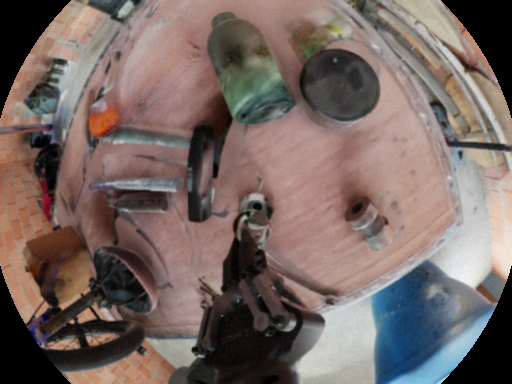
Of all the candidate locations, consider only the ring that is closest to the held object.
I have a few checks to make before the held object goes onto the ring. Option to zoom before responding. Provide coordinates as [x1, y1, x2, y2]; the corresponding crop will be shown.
[200, 160, 300, 260]
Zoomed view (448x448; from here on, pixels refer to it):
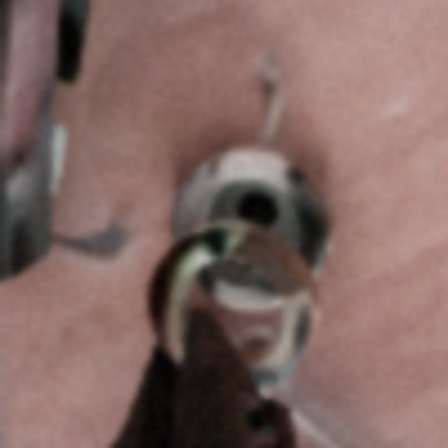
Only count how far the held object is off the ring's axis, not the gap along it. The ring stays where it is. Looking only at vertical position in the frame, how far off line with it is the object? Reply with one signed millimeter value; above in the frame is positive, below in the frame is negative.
-14 mm
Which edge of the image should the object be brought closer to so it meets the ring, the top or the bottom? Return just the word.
top
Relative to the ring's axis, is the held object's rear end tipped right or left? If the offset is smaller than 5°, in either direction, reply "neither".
neither
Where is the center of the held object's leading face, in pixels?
(240, 299)
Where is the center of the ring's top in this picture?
(246, 234)
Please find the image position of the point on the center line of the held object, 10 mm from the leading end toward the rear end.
(227, 312)
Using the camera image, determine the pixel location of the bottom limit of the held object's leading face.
(238, 375)
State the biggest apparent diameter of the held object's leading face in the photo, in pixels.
164
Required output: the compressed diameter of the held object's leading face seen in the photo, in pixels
150
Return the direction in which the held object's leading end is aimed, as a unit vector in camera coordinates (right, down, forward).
[0.27, -0.10, 0.96]
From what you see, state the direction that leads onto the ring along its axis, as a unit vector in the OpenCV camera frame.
[0.25, -0.19, 0.95]
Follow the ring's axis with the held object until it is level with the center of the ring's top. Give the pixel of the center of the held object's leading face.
(246, 291)
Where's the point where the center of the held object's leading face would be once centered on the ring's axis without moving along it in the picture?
(240, 242)
